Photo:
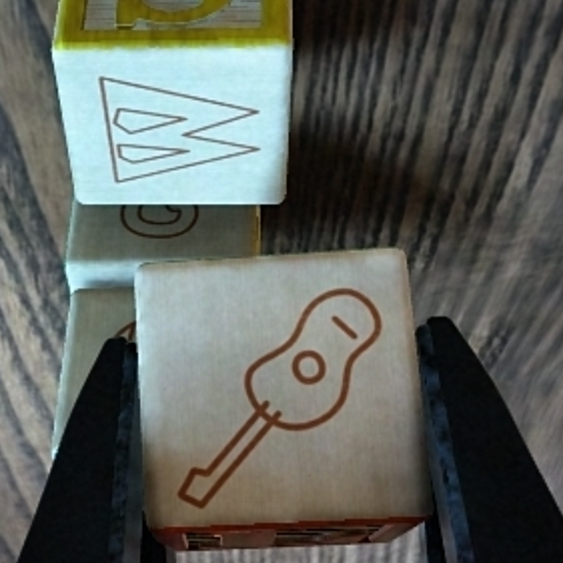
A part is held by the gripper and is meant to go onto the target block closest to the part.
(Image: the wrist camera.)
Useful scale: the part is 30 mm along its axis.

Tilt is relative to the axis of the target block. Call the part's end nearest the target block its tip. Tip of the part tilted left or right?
Left

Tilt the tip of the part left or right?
Right

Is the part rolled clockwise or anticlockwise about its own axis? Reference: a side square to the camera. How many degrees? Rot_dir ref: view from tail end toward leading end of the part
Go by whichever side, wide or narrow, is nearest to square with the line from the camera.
clockwise, 3 deg

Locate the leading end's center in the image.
(263, 290)

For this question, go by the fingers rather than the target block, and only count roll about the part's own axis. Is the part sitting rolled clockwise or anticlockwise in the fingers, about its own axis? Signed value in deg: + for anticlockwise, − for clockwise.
-5

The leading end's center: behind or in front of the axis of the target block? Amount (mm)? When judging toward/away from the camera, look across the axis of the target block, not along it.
behind, 3.0 mm

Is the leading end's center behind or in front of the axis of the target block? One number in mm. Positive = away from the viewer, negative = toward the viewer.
3.0

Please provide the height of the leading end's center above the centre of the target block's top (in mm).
23.0 mm

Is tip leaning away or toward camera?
toward

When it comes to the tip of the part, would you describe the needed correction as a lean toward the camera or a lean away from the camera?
Away

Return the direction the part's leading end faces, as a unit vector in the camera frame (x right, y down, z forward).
[-0.03, -0.96, 0.28]

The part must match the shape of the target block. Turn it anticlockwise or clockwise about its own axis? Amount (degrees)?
0 deg

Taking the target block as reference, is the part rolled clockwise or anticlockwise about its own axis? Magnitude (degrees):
0 deg

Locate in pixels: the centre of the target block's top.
(175, 134)

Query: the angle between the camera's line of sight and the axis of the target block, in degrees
46 deg

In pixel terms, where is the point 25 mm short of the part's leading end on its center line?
(279, 496)

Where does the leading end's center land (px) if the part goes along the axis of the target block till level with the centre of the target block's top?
(264, 151)
